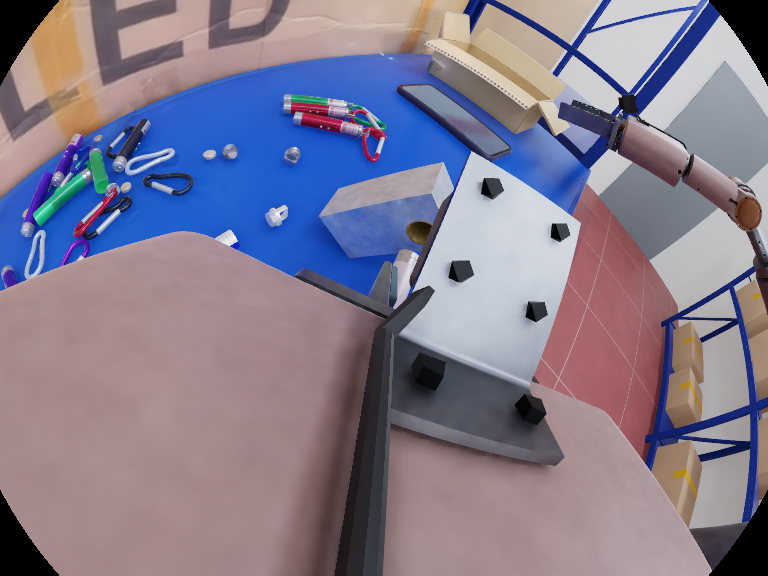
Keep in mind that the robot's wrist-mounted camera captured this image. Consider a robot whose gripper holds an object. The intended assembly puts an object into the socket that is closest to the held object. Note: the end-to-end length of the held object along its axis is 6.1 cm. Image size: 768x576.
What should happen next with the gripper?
Tilt the object's rear end 13° closer to the camera, pivoting on its leading end. Shift the object 2.4 mm right and 10.0 mm closer to the camera. Then guide it straight in.
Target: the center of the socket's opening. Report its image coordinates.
(422, 233)
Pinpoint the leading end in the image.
(410, 253)
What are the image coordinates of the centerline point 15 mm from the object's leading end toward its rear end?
(400, 277)
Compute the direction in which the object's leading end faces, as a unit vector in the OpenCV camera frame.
[0.38, -0.87, 0.33]
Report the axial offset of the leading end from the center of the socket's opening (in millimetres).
7.5 mm
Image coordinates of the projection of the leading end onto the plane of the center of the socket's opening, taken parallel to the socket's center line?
(414, 243)
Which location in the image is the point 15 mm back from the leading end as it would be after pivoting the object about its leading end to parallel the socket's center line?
(402, 274)
